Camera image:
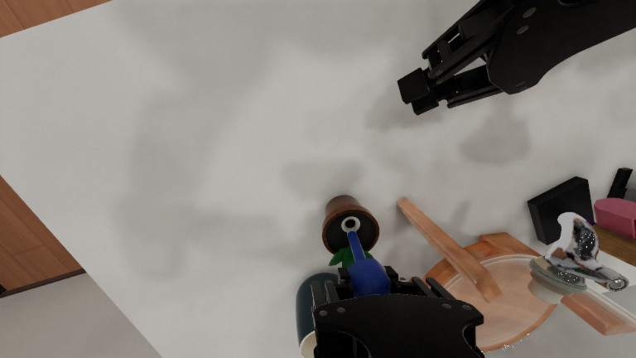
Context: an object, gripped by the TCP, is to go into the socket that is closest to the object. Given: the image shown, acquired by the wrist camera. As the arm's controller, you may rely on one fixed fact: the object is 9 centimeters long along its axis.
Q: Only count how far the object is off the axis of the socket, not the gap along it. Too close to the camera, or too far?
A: Too far.
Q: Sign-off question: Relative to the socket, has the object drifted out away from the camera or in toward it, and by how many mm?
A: Out away from the camera, 6 mm
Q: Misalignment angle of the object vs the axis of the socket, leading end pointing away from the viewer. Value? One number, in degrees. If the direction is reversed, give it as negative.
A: 2
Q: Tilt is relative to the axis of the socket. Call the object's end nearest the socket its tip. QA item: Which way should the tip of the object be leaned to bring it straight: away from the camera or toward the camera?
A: The tip should be leaned 2° toward the camera.
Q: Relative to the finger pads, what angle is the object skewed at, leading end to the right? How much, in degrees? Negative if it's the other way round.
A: 0
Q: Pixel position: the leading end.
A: x=350, y=231
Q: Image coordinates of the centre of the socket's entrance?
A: x=350, y=224
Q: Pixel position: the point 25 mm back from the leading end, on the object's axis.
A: x=355, y=244
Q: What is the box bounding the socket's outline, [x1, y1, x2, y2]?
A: [344, 219, 357, 230]
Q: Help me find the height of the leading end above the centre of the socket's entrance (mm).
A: 3
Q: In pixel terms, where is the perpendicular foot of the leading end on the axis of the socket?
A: x=351, y=226
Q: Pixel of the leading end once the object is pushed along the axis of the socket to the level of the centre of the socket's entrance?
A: x=350, y=229
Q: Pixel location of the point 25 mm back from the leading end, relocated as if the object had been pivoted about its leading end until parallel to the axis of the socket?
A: x=355, y=245
